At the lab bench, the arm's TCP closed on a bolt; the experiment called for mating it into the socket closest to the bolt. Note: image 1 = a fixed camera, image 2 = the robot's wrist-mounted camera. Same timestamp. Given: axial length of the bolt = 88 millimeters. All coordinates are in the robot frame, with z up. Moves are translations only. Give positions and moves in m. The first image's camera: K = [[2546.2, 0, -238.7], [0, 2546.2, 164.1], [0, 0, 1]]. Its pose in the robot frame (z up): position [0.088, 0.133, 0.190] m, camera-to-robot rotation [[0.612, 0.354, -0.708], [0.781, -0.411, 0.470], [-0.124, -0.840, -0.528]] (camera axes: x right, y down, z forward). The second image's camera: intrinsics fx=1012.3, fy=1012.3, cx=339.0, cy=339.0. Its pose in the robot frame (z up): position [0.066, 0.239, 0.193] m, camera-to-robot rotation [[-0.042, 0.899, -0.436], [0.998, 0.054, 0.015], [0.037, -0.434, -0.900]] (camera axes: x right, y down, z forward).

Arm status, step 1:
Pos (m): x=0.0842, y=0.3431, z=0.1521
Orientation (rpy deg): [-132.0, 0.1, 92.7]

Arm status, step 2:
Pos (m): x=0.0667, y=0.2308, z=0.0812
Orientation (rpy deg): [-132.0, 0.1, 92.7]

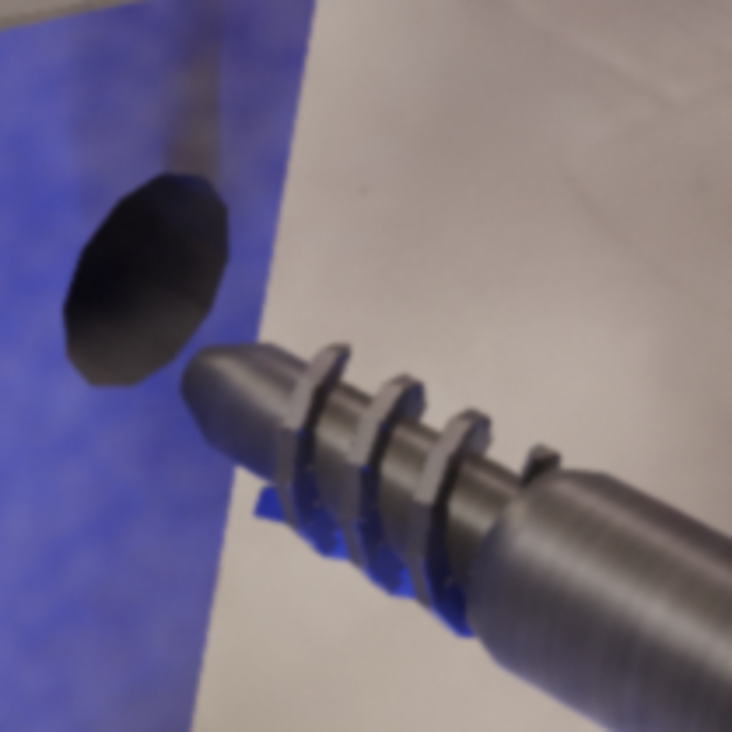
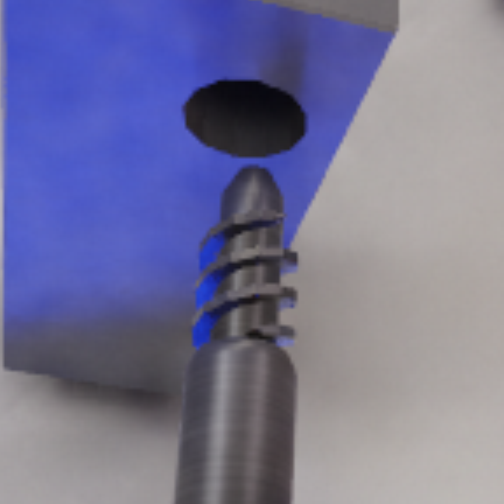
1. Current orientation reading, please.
[-132.0, 0.1, 92.7]
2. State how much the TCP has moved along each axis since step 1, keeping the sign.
x=-0.0175, y=-0.1123, z=-0.0709
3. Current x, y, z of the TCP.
x=0.0667, y=0.2308, z=0.0812
